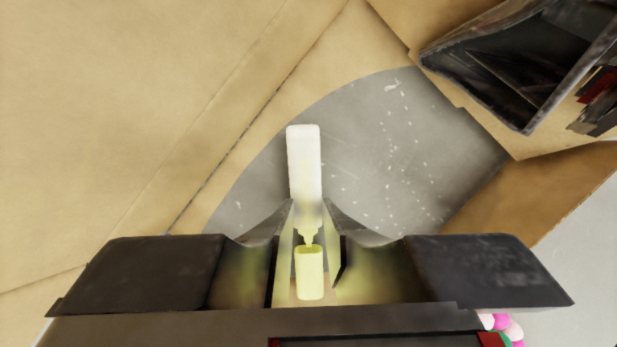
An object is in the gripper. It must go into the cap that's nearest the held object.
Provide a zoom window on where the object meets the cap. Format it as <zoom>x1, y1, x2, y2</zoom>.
<zoom>250, 180, 350, 280</zoom>
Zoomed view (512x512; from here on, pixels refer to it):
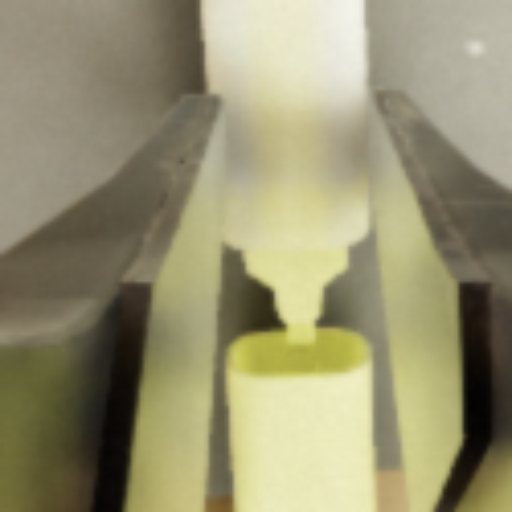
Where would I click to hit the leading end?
(301, 340)
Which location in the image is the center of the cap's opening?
(298, 352)
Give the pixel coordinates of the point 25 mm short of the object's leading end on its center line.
(294, 210)
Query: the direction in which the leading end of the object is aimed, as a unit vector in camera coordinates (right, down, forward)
[0.04, 0.94, 0.33]
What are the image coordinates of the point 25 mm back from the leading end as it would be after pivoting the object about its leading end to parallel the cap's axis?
(294, 194)
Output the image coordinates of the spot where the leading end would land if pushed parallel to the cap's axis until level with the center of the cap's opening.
(301, 351)
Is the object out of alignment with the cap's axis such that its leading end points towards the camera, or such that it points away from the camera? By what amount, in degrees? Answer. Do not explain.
12.8° away
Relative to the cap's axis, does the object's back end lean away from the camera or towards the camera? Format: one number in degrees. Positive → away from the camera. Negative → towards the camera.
-12.8
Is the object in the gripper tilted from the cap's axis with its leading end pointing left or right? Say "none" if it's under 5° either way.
none
